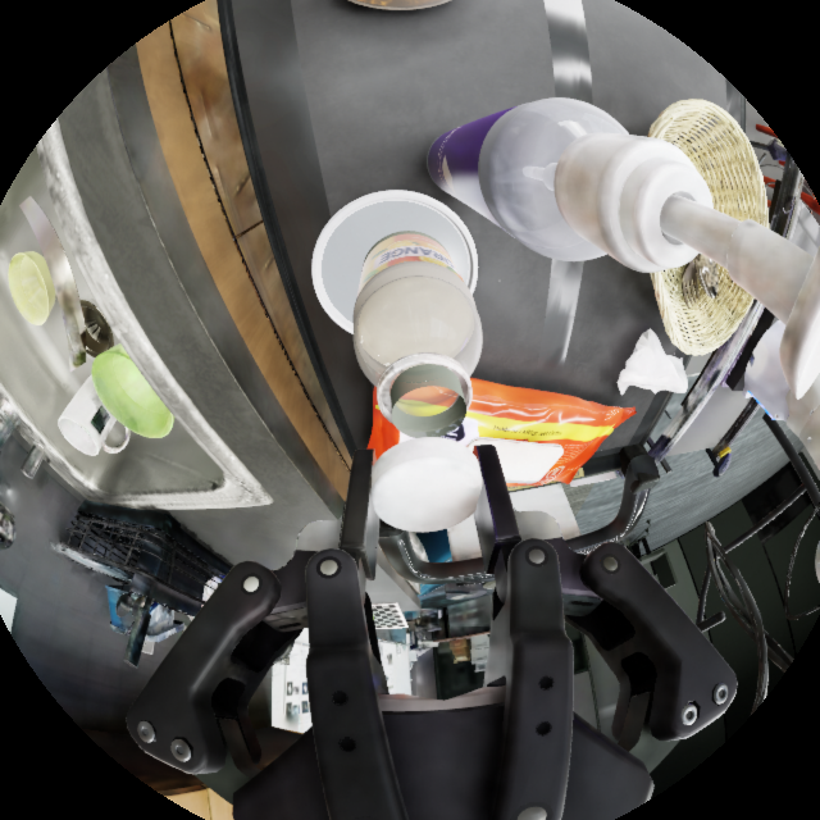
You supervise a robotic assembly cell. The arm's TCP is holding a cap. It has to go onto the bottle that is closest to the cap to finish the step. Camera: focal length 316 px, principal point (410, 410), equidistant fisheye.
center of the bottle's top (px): (425, 400)
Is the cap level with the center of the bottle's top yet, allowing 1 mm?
no
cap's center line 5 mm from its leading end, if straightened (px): (427, 492)
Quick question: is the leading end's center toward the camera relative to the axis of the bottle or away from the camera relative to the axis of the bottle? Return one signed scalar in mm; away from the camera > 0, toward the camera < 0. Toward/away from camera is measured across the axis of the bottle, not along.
6.1
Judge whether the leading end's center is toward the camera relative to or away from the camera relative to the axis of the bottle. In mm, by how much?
away, 6.1 mm
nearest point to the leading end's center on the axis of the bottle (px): (434, 467)
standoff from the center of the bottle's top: 28.8 mm
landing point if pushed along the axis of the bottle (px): (418, 413)
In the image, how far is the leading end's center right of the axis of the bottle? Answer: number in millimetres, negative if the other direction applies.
-2.8
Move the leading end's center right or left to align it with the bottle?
right
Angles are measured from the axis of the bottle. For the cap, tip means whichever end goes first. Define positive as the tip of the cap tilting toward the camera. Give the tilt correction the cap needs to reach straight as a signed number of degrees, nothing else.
10
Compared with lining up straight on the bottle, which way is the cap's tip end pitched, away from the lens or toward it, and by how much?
Away from the lens, 10°
